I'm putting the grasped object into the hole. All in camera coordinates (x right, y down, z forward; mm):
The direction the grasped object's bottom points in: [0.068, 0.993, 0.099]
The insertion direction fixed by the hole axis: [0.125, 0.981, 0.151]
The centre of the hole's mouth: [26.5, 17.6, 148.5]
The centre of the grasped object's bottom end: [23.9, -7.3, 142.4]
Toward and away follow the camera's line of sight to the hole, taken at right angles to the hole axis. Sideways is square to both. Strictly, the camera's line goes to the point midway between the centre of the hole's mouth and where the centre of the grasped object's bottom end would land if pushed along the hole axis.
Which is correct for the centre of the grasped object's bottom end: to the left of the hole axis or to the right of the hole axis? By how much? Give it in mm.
Right, 0.9 mm
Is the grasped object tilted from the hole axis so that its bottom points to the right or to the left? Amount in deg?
Left, 3°
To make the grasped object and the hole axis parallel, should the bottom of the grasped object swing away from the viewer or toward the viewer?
Away
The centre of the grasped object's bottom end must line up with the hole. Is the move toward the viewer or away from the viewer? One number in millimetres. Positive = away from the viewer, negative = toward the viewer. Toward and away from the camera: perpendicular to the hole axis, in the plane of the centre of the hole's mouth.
2.1
